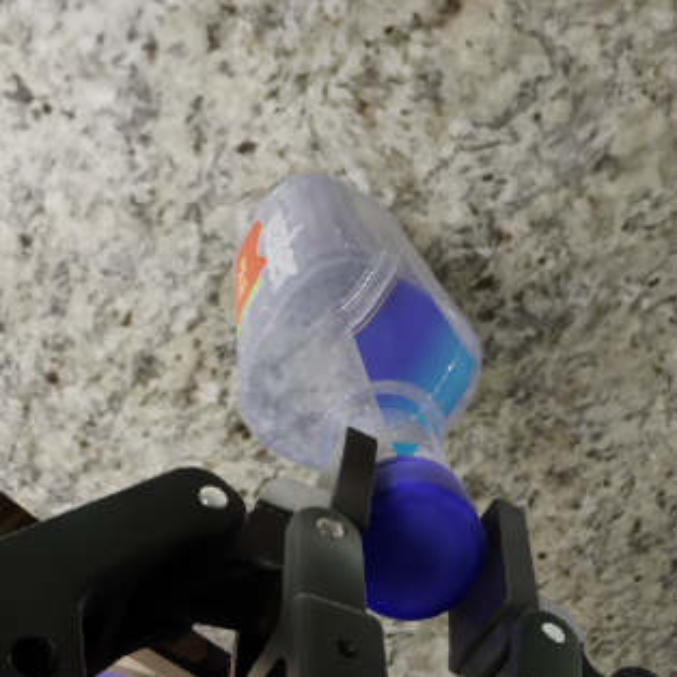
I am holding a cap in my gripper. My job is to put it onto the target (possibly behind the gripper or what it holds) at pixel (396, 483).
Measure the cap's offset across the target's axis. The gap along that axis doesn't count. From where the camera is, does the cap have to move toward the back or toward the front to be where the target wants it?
front
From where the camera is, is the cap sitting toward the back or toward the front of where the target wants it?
back
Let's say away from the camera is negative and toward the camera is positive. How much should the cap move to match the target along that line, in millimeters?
+3 mm
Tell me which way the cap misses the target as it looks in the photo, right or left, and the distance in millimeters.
Left, 1 millimeter
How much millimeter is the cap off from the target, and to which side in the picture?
1 mm to the left
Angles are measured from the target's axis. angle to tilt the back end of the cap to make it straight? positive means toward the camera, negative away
-19°
